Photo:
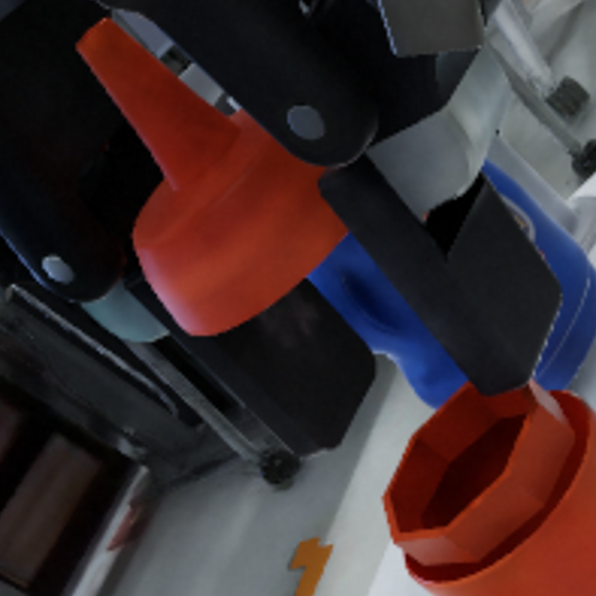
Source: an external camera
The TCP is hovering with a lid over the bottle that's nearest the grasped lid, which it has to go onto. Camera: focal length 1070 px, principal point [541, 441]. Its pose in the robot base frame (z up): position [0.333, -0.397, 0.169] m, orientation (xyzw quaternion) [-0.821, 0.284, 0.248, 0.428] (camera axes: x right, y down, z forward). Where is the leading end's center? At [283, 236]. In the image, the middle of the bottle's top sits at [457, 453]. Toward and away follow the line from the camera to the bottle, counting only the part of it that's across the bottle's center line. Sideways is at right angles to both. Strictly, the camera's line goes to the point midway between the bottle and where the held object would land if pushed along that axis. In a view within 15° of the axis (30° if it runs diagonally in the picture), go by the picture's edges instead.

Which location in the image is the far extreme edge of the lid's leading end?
[251, 212]
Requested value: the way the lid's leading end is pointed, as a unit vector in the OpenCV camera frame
[0.58, 0.58, 0.57]
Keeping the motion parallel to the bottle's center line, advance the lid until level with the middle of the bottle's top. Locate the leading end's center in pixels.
[457, 385]
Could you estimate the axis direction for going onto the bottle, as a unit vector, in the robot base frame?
[0.00, 0.00, -1.00]
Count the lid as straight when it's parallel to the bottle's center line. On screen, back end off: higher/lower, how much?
Higher, 4°
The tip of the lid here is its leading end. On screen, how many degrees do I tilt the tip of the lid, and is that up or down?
4°, up
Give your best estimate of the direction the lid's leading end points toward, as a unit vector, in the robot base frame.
[-0.08, 0.06, -0.99]
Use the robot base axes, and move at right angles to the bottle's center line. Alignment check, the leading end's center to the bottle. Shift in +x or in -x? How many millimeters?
4.2 mm -x
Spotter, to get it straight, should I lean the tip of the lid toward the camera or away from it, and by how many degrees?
Toward the camera, 4°
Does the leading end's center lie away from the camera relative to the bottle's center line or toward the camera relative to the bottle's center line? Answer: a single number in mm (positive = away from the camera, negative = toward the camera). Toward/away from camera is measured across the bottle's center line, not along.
13.6
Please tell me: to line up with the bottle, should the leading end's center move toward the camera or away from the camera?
toward
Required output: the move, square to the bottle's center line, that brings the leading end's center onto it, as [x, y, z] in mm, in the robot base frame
[-4.2, -14.9, 0.0]
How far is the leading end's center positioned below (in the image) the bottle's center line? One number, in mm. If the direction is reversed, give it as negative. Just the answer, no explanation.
-7.5
